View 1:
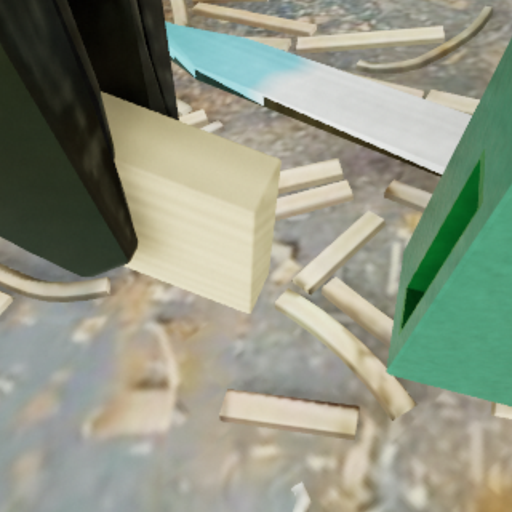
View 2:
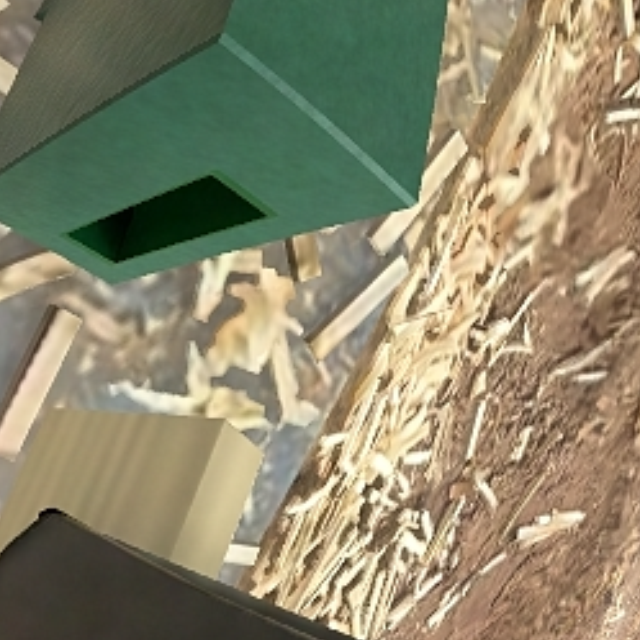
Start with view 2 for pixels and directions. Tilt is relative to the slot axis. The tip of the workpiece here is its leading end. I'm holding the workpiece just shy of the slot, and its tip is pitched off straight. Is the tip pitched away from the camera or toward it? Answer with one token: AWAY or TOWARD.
AWAY
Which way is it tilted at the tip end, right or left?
right
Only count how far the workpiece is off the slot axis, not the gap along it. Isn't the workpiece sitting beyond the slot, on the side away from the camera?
Yes
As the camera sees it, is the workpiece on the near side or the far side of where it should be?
the far side
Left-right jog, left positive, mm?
7 mm
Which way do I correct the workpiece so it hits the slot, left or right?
left
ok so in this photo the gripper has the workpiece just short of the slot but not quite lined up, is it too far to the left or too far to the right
too far to the right
